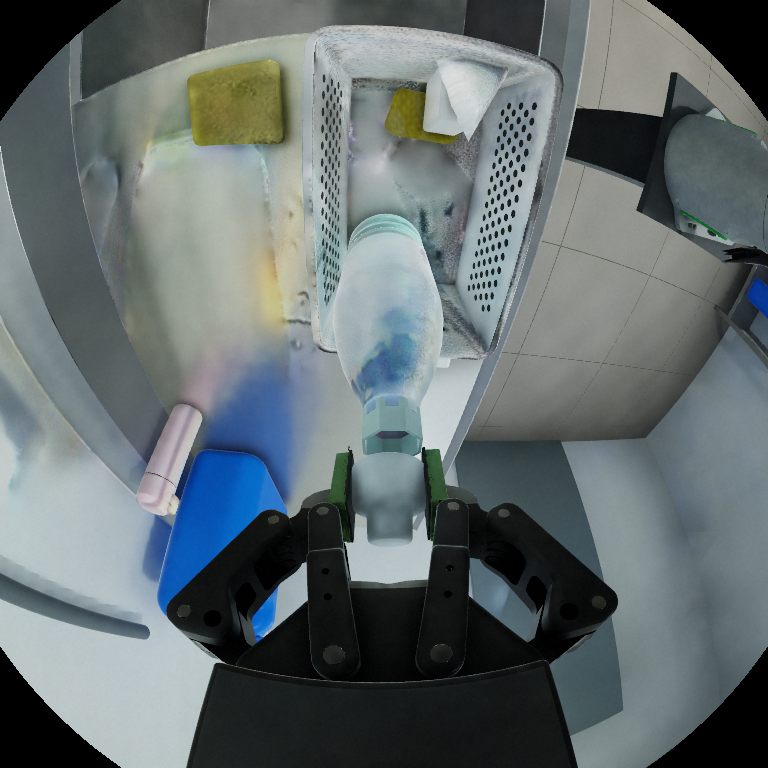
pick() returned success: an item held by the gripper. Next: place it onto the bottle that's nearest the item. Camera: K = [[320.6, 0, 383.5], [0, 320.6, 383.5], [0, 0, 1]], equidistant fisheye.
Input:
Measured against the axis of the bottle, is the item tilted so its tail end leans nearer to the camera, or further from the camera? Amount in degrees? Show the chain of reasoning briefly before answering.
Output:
Leading end at [388, 469]
30 mm back along its center line: [389, 530]
If it were straight, that would be at [389, 529]
The difference has a component of 1.1 px further from the camera
At about 0.74 px/mm, that's 1.1 / 0.74 = 1.5 mm
Its tail end leans asin(1.5 / 30) = 3° that way, so its leading end points nearer to the camera
So: further, 3 degrees
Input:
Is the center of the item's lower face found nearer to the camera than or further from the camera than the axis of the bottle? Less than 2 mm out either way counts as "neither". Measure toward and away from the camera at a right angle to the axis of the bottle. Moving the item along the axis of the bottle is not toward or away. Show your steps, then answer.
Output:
Leading end at [388, 469], bottle at [392, 446]
Gap along the axis ≈ 6.4 mm
Pushed straight on, it lands at [388, 457]
Its miss has a component of 10.8 px further from the camera
Scale that way ≈ 1.15 px/mm
Offset = 10.8 / 1.15 = 9.4 mm
So: further
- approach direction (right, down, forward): [-0.01, -0.71, 0.71]
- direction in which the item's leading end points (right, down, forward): [-0.01, -0.74, 0.67]
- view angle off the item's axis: 63 degrees
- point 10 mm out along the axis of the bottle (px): [392, 465]
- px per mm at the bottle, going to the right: 2.2
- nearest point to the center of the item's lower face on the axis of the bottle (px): [392, 458]
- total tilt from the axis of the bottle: 3 degrees
